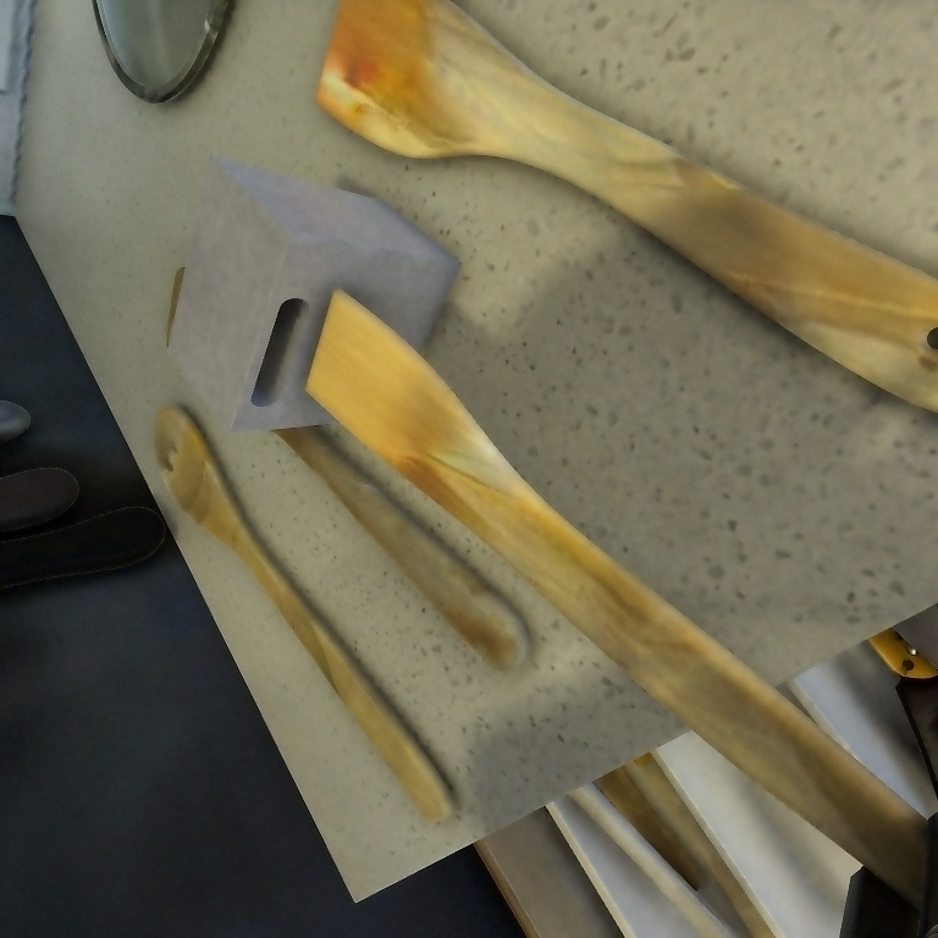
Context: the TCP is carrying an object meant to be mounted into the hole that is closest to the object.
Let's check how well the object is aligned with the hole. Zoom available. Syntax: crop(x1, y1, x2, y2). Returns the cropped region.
crop(140, 130, 690, 680)
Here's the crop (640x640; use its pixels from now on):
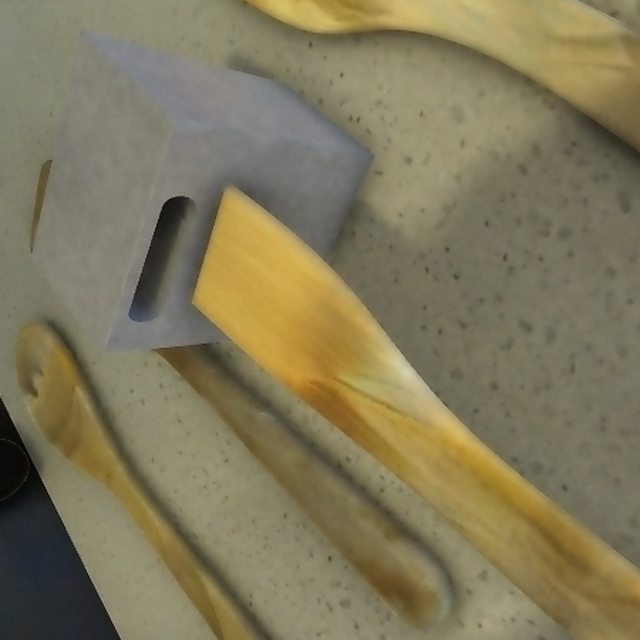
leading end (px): (211,246)
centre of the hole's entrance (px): (162,262)
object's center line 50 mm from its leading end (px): (325,340)
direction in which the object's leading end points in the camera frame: [-0.69, -0.58, 0.43]
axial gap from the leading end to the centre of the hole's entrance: 4.1 mm
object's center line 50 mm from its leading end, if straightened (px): (315,355)
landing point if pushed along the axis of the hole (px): (204,238)

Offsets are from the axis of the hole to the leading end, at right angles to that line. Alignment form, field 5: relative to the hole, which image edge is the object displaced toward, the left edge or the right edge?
Right edge

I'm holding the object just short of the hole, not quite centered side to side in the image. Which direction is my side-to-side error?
Rightward.

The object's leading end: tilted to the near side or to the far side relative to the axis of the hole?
far side

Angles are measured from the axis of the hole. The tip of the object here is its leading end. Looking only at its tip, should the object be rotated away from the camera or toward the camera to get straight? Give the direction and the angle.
Toward the camera, 2°

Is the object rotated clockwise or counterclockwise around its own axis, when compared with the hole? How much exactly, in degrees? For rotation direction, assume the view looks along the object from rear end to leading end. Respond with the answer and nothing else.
0 degrees
